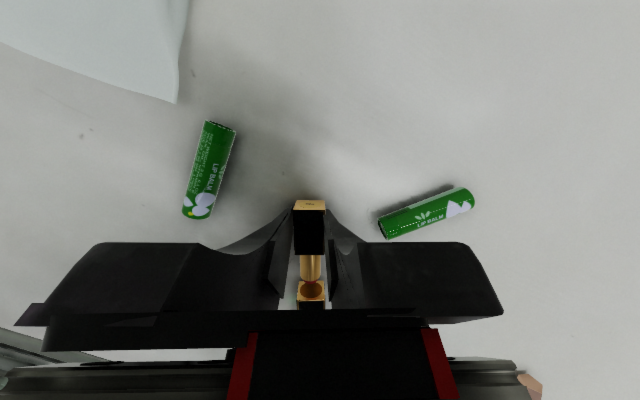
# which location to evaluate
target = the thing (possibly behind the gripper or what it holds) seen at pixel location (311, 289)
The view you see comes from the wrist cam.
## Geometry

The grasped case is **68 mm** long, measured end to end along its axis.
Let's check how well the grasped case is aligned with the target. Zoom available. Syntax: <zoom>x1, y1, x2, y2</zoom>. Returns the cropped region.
<zoom>240, 200, 370, 330</zoom>
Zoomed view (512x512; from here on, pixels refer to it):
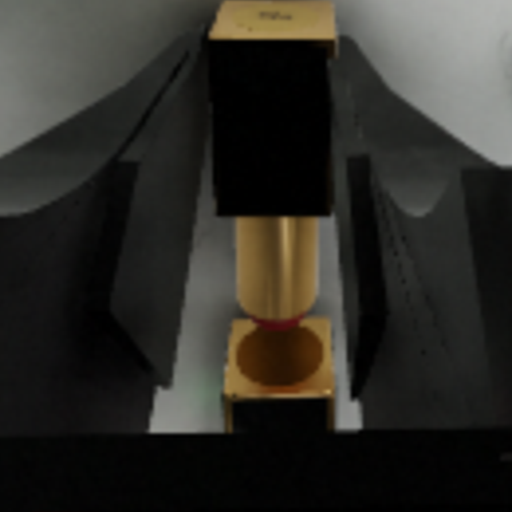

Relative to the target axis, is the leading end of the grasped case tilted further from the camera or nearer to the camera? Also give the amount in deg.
Further, 2.2 degrees

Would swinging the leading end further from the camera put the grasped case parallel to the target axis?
No

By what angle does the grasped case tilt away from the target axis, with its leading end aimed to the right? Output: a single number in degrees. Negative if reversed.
-1.3

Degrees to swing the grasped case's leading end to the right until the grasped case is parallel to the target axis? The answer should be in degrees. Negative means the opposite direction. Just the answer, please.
1.3

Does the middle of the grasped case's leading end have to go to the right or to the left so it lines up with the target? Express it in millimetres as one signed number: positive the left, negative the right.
-0.2
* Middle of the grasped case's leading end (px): (277, 312)
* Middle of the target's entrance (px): (279, 352)
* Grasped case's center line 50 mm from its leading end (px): (275, 103)
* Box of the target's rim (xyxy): [235, 322, 324, 387]
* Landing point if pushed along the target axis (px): (278, 342)
